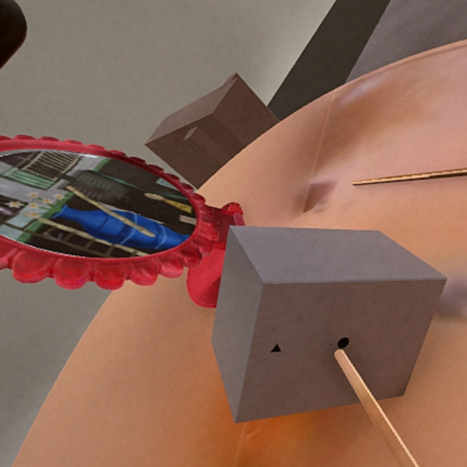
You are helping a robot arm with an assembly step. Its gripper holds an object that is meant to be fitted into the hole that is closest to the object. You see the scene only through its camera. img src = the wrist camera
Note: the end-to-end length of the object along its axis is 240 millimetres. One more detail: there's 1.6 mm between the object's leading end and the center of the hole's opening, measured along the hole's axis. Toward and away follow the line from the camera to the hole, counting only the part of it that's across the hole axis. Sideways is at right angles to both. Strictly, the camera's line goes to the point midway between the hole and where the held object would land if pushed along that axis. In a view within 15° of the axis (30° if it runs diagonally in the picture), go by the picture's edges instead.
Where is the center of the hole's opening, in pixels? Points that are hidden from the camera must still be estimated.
(343, 342)

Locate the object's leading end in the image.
(339, 354)

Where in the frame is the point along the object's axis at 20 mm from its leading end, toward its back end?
(362, 392)

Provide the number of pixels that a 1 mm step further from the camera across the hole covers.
1.8

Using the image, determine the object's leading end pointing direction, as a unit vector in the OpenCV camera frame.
[-0.17, -0.21, 0.96]

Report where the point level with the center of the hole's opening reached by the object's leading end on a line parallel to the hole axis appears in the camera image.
(337, 351)

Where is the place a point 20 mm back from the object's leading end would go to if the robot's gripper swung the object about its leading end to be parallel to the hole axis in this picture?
(370, 397)

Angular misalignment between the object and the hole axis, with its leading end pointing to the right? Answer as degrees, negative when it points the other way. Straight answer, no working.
2

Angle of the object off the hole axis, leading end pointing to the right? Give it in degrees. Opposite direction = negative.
2

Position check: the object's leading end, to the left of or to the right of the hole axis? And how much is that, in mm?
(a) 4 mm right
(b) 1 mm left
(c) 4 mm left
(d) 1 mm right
c

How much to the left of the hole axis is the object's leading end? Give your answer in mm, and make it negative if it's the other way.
4

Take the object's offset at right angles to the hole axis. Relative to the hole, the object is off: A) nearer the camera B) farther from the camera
B

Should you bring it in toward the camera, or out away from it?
In toward the camera

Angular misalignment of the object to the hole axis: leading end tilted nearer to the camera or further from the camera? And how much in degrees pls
12° further
